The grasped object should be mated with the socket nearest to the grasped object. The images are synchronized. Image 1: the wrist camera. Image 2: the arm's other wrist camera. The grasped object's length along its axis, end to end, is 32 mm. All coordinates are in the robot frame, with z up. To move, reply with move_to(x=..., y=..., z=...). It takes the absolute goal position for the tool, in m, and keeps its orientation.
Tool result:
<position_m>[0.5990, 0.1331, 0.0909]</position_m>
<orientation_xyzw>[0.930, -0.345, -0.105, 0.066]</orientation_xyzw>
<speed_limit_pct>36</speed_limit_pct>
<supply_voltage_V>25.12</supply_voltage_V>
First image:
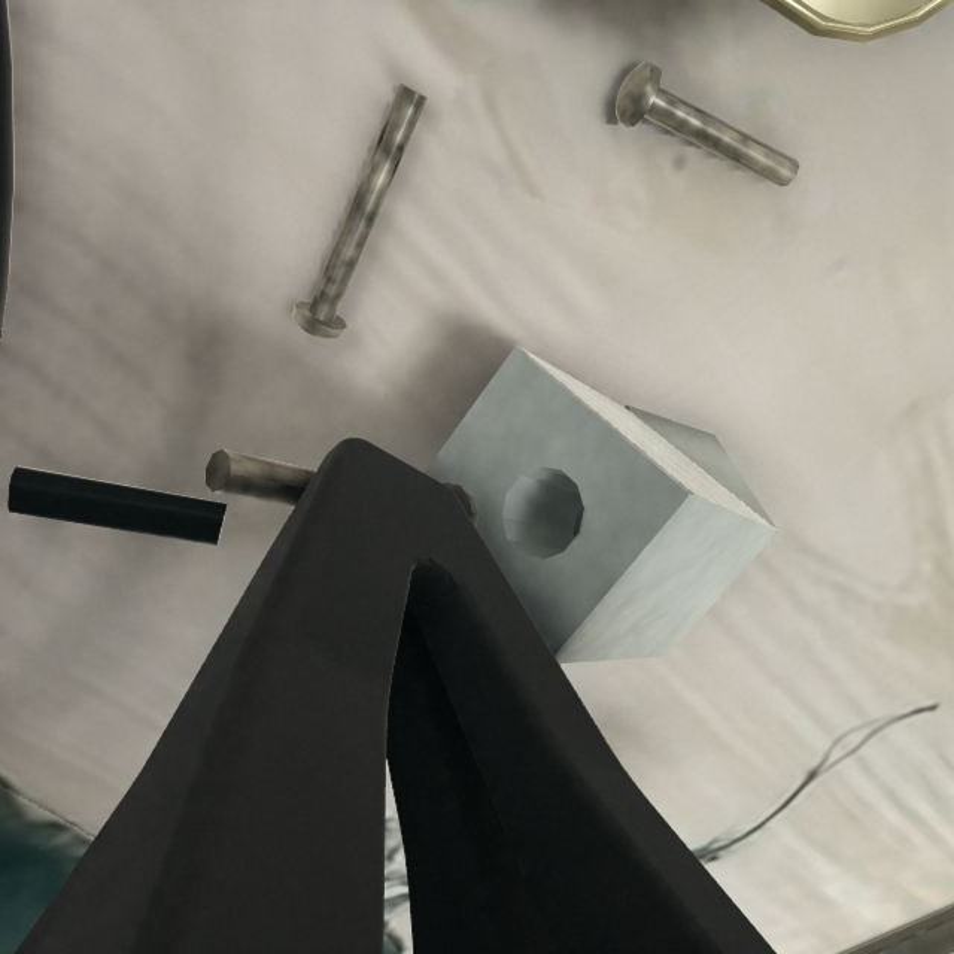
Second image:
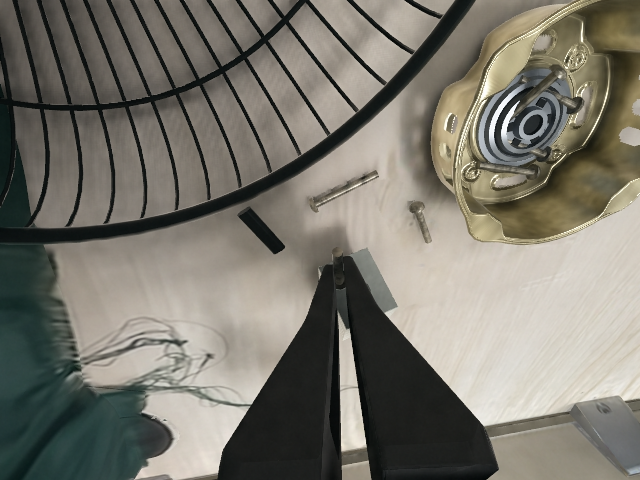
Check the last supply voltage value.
25.12 V
